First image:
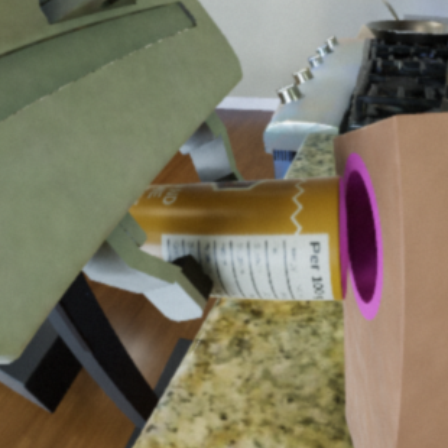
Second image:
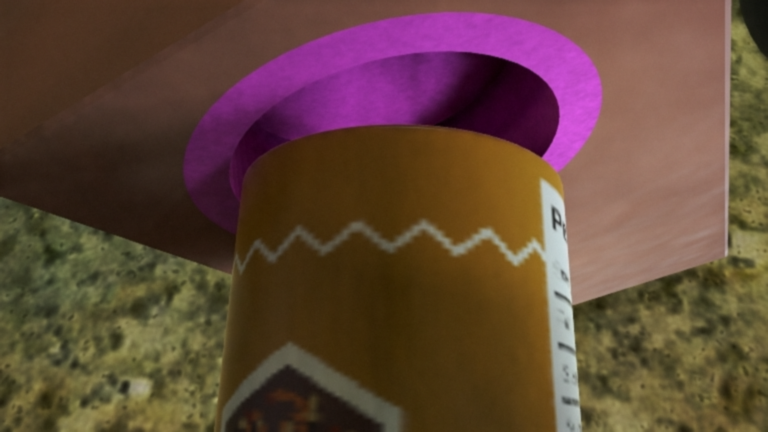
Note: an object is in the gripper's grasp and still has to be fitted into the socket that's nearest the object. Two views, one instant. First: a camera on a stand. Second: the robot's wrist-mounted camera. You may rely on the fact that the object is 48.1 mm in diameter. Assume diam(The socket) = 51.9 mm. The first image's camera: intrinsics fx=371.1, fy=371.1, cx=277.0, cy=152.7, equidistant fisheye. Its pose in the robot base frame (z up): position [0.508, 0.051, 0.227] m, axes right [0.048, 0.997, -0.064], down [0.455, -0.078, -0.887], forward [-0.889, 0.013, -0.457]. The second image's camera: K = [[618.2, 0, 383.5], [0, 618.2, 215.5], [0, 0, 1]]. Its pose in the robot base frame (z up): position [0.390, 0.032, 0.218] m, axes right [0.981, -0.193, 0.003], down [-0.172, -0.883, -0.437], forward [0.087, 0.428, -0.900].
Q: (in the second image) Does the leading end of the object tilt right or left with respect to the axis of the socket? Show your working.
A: Leading end at [401, 197]
30 mm back along its center line: [397, 398]
If it were straight, that would be at [447, 391]
The difference has a component of 50.7 px left
At about 7.33 px/mm, that's 50.7 / 7.33 = 6.9 mm
Its back end leans asin(6.9 / 30) = 13° that way, so its leading end points right
Final answer: right
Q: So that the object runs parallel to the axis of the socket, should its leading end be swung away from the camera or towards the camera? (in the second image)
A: away
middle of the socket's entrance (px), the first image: [359, 236]
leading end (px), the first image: [344, 237]
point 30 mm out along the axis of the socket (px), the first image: [281, 244]
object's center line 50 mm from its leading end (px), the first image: [222, 239]
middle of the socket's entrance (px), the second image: [397, 164]
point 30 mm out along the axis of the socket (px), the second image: [441, 348]
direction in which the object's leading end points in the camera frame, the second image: [0.03, -0.94, 0.34]
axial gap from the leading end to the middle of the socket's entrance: 5.7 mm
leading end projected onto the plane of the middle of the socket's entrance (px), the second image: [394, 165]
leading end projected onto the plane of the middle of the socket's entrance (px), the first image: [358, 236]
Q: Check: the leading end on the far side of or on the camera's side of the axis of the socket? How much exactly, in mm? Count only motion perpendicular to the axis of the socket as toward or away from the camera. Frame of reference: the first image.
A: far side, 0.5 mm
